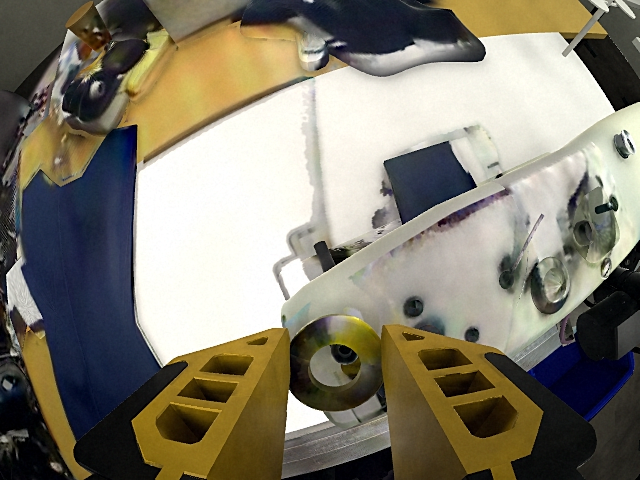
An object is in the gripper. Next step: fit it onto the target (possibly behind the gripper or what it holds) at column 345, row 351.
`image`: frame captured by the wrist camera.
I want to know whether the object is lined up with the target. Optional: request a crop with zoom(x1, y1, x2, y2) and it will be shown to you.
zoom(260, 280, 440, 460)
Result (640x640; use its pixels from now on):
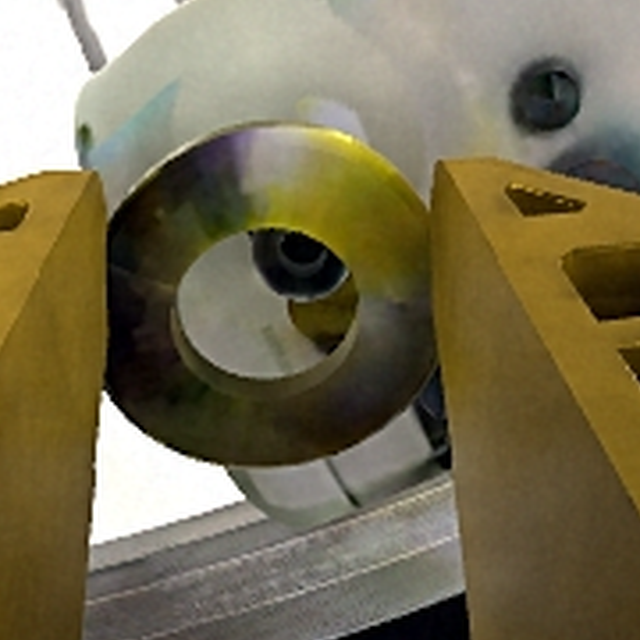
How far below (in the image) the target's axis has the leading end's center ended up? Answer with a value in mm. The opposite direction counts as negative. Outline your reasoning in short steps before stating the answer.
Leading end at [263, 296], target at [303, 253]
Gap along the axis ≈ 11.4 mm
Pushed straight on, it lands at [265, 267]
Its miss has a component of 14.1 px toward the bottom of the picture
Scale that way ≈ 8.62 px/mm
Offset = 14.1 / 8.62 = 1.6 mm
Final answer: 1.6
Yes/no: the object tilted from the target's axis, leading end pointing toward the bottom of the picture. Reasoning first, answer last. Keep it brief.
Leading end at [263, 296]
10 mm back along its center line: [262, 335]
If it were straight, that would be at [261, 326]
The difference has a component of 8.6 px toward the bottom of the picture
At about 10.24 px/mm, that's 8.6 / 10.24 = 0.8 mm
Its tail end leans asin(0.8 / 10) = 5° that way, so its leading end points toward the top of the picture
Final answer: No
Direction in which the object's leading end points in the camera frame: [0.05, 0.06, 1.00]
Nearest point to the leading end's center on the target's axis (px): [306, 280]
